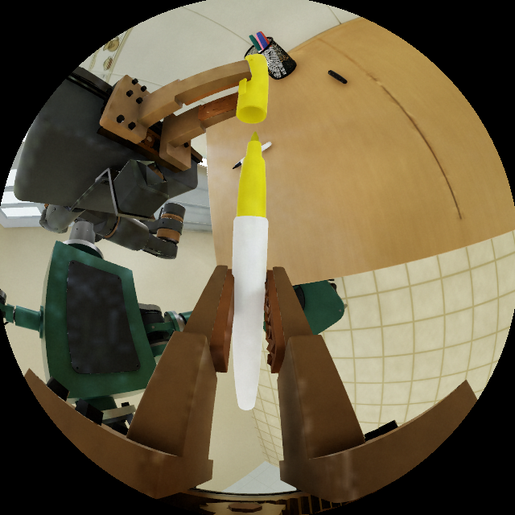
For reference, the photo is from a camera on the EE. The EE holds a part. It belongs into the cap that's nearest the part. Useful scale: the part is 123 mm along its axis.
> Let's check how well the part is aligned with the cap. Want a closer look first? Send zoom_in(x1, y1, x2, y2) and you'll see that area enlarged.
zoom_in(200, 60, 330, 190)
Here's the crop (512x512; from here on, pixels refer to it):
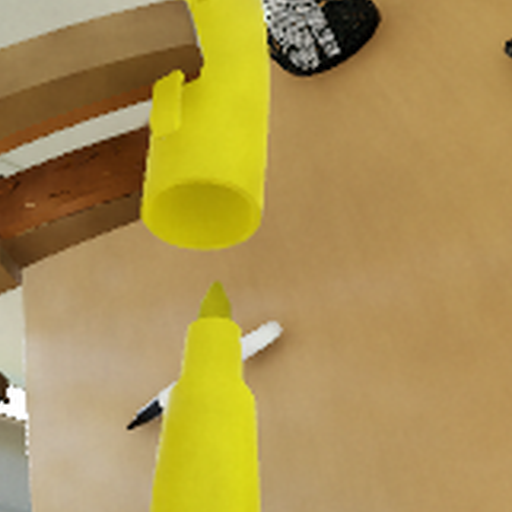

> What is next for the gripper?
Shift the part 2 mm left and 2 mm away from the camera. Then slide it straight in.
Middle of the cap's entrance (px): (201, 215)
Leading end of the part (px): (216, 283)
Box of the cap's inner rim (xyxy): [148, 181, 253, 246]
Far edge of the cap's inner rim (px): (199, 245)
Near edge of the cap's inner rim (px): (203, 181)
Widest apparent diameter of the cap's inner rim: 105 px
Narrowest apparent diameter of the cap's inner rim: 64 px
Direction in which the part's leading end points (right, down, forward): [0.04, -1.00, -0.07]
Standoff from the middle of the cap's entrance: 12 mm
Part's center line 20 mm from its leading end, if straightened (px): (204, 454)
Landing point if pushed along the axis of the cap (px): (223, 202)
